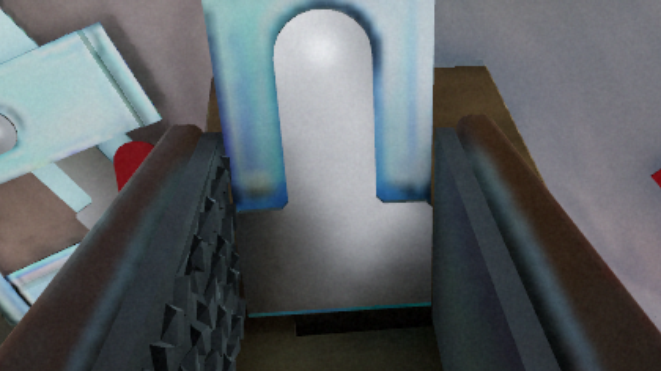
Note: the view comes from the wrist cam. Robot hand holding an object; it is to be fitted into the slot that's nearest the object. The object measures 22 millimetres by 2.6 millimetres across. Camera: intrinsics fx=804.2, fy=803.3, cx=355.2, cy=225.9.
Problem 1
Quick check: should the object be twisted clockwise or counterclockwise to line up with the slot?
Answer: counterclockwise
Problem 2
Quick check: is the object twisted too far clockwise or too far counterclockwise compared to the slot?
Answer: clockwise
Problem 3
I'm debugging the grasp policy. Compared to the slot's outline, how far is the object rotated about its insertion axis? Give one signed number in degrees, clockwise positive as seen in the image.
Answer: 2°
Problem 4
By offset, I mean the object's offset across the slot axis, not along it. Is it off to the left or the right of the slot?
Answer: left
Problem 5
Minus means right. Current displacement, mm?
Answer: 5.9 mm
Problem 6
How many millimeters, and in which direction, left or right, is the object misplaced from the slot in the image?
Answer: 5.9 mm, left
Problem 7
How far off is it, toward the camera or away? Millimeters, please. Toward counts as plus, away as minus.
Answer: +0.8 mm
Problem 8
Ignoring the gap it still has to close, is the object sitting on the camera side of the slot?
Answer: Yes
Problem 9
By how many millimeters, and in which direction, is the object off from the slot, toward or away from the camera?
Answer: 0.8 mm toward the camera
